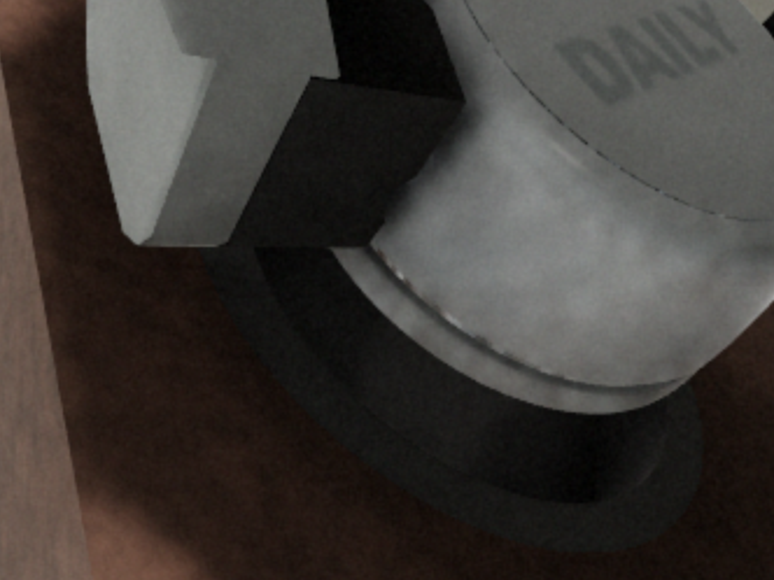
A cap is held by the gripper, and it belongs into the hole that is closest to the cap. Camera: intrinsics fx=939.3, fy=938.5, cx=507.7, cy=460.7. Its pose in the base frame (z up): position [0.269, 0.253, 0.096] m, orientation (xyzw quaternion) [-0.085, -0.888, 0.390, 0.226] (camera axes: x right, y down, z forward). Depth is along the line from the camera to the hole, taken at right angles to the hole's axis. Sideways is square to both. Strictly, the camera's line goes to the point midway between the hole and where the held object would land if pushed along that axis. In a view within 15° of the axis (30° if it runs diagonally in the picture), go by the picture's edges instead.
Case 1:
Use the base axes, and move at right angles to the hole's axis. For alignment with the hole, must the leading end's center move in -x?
yes

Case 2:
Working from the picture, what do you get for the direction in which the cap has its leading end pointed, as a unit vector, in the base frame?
[0.07, -0.33, -0.94]

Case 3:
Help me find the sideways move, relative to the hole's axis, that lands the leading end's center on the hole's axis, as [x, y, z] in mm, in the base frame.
[-2.2, 0.2, -0.5]

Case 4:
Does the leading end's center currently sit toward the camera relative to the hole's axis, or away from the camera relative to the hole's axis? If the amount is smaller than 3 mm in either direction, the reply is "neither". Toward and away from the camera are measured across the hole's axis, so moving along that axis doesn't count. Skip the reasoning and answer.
neither

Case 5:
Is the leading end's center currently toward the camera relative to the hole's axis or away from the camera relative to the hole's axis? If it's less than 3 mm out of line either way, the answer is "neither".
neither

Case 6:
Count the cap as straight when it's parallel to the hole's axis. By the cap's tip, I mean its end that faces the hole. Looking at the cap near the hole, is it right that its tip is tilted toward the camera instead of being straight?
No

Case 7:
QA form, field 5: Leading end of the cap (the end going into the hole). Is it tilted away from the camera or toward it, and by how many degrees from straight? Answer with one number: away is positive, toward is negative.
10°
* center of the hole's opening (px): (481, 294)
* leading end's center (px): (519, 214)
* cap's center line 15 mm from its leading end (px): (620, 80)
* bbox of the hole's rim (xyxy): [245, 117, 667, 503]
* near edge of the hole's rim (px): (381, 420)
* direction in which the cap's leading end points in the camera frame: [-0.49, 0.47, 0.74]
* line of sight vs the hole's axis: 59°
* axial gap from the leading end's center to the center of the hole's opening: 9.3 mm
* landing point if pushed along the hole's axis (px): (460, 286)
